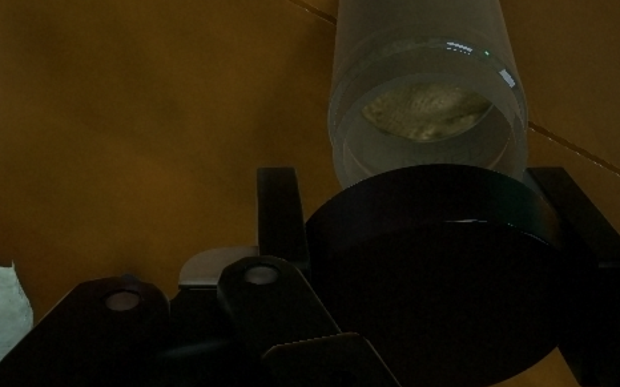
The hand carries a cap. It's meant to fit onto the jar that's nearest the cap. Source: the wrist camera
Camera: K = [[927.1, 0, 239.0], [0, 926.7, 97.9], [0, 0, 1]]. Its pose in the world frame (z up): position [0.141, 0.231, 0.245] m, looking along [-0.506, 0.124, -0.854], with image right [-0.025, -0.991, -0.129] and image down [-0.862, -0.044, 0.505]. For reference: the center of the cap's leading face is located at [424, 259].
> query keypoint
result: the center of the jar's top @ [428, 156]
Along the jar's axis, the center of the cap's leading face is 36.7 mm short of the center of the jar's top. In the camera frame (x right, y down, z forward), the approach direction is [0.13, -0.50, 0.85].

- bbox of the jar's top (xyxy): [334, 73, 528, 231]
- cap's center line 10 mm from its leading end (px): [434, 308]
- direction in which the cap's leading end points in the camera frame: [0.00, -0.63, 0.77]
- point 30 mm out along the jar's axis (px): [436, 253]
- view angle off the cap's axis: 50.0°
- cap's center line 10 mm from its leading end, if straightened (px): [427, 301]
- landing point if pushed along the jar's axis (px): [416, 139]
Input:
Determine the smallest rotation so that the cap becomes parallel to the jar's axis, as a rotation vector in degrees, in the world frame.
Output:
[-7, 9, 0]
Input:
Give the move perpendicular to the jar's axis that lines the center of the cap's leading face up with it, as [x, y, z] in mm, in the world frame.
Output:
[-3.9, -2.6, 0.0]
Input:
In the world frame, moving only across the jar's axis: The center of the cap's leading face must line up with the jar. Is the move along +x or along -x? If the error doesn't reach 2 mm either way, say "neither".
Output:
-x
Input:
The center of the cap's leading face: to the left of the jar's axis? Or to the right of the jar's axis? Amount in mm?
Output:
left, 2 mm
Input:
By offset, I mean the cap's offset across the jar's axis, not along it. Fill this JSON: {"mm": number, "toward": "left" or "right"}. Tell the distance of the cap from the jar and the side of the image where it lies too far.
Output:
{"mm": 2, "toward": "left"}
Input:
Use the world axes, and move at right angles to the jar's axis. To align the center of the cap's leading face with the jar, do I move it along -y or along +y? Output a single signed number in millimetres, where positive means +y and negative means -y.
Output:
-3
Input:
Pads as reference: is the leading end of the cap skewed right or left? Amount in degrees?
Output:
left, 0.2°
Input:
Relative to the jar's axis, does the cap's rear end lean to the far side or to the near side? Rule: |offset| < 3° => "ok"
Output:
far side
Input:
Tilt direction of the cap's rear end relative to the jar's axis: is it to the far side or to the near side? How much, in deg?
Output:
far side, 9.7°
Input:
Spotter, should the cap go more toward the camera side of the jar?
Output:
No
